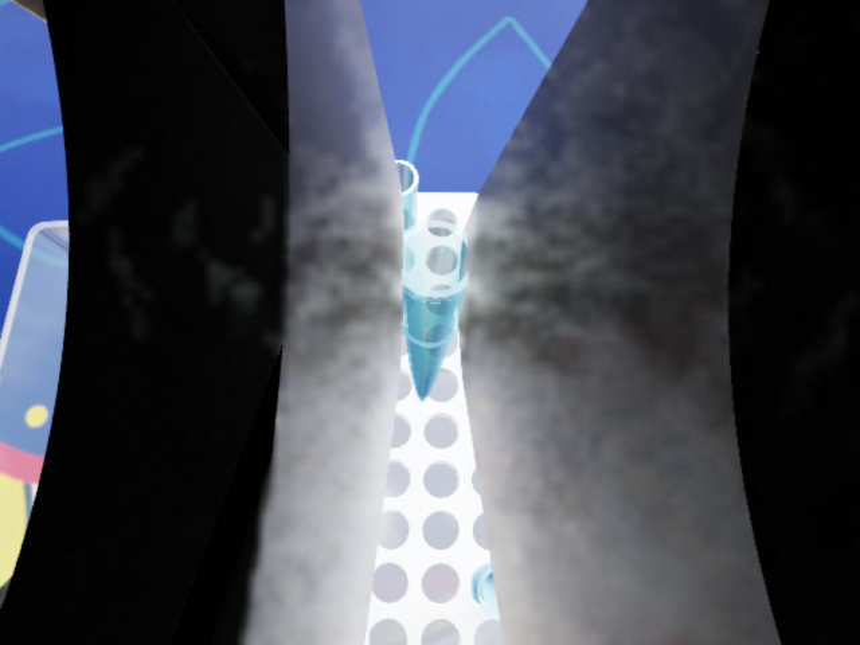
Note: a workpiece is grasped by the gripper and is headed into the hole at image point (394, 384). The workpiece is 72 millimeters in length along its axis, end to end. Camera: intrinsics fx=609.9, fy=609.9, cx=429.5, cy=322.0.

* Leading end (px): (422, 399)
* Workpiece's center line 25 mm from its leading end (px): (424, 369)
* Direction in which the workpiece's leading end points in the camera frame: [-0.03, 0.34, 0.94]
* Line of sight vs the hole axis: 14°
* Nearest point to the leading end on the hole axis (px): (394, 381)
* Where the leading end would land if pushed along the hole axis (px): (422, 401)
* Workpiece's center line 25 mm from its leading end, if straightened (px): (422, 369)

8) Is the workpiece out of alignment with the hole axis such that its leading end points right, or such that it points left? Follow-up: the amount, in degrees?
1° left

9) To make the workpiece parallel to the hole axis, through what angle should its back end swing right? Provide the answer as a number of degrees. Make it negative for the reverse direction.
-1

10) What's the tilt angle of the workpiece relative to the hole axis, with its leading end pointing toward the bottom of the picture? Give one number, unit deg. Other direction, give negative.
0

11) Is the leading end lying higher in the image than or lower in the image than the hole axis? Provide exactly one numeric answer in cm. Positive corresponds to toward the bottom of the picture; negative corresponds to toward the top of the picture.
0.40

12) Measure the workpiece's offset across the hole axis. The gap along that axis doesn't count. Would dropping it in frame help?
No
